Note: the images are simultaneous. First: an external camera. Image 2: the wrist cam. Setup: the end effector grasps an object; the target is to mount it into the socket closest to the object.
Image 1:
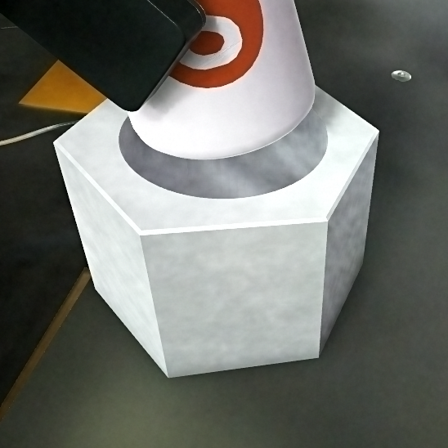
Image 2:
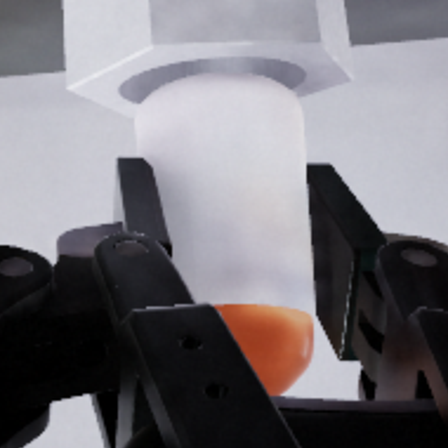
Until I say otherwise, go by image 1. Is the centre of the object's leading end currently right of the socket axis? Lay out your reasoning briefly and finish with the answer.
Leading end at (229, 113), socket at (227, 133)
Gap along the axis ≈ 4.4 mm
Pushed straight in, it lands at (230, 131)
Its miss has a component of 3.2 px right
Scale that way ≈ 5.21 px/mm
Offset = 3.2 / 5.21 = 0.6 mm
Final answer: Yes

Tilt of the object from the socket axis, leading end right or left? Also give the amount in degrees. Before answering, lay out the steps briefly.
Leading end at (229, 113)
10 mm back along its center line: (215, 66)
If it were straight, that would be at (226, 67)
The difference has a component of 11.2 px left
At about 5.63 px/mm, that's 11.2 / 5.63 = 2.0 mm
Its tail end leans asin(2.0 / 10) = 12° that way, so its leading end points right
Final answer: 12° right

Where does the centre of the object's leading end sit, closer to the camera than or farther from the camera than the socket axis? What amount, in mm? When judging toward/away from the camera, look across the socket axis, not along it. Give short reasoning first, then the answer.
Image 1: leading end at (229, 113), socket at (227, 133)
Image 2: leading end at (215, 105), socket at (210, 85)
Let g be the gap along the axis, d the offset away from image 1's camera, and s the offset to the right in image 1
s ≈ 0.6 mm
In image 1 it looks 3.9 mm out along the axis: 0.82 g + 0.58 d = 3.9
In image 2 it looks 0.8 mm across the axis (right is positive): 0.96 d + 0.29 s = 0.8
Solving: g = 4.3 mm, d = 0.7 mm
Final answer: 0.7 mm farther

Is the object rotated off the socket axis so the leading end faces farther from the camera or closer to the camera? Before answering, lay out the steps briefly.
Leading end at (229, 113)
10 mm back along its center line: (215, 66)
If it were straight, that would be at (226, 67)
The difference has a component of 1.4 px farther from the camera
At about 2.77 px/mm, that's 1.4 / 2.77 = 0.5 mm
Its tail end leans asin(0.5 / 10) = 3° that way, so its leading end points closer to the camera
Final answer: Closer

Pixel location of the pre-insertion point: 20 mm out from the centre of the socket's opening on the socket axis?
(221, 40)

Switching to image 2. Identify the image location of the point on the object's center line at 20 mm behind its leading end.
(223, 193)

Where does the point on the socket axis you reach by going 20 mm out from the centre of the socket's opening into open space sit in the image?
(218, 177)

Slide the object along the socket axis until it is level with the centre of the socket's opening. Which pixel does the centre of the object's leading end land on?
(214, 85)
